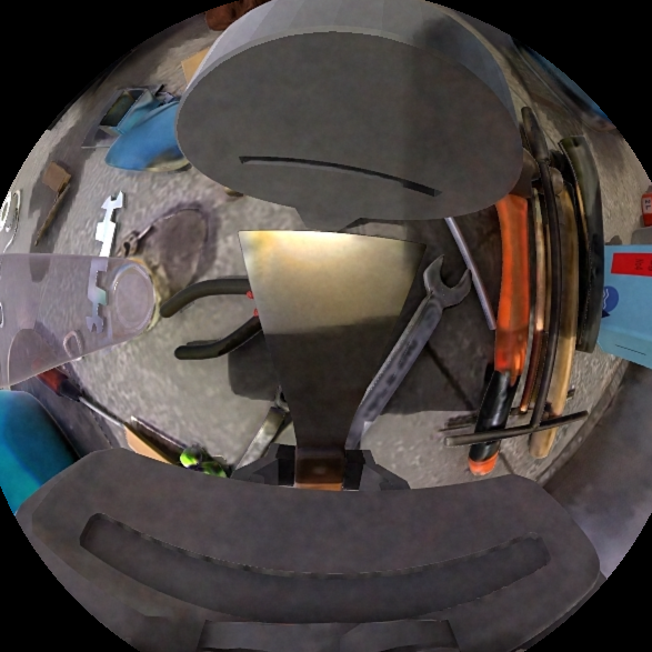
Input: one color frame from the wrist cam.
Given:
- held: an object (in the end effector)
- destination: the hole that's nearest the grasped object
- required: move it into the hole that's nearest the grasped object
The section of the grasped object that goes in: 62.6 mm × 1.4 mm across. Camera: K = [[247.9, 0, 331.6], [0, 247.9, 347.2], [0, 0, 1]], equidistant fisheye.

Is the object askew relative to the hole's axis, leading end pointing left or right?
Left
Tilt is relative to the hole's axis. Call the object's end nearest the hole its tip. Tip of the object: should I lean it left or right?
Right.
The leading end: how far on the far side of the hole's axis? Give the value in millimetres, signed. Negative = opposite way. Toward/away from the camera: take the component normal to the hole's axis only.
3.7
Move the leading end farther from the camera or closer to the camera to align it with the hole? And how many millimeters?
3.7 mm closer
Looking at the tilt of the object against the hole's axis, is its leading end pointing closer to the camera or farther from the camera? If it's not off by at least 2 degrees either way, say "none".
Closer
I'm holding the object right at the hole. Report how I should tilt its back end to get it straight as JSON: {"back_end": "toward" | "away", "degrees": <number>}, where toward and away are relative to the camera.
{"back_end": "toward", "degrees": 12.6}
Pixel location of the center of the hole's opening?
(344, 169)
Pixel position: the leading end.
(336, 231)
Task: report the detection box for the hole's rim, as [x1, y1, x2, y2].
[238, 156, 443, 197]
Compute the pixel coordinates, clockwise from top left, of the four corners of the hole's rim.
(238, 156), (443, 192), (435, 197), (241, 164)
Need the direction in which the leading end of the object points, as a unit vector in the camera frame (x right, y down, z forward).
[0.07, -0.90, -0.43]
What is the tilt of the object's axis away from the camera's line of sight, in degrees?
88.5
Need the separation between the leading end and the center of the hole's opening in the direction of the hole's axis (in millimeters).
21.1
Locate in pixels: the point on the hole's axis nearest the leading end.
(336, 228)
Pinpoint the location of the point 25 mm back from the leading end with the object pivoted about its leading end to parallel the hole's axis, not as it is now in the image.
(326, 308)
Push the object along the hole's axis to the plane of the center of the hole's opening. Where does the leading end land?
(344, 174)
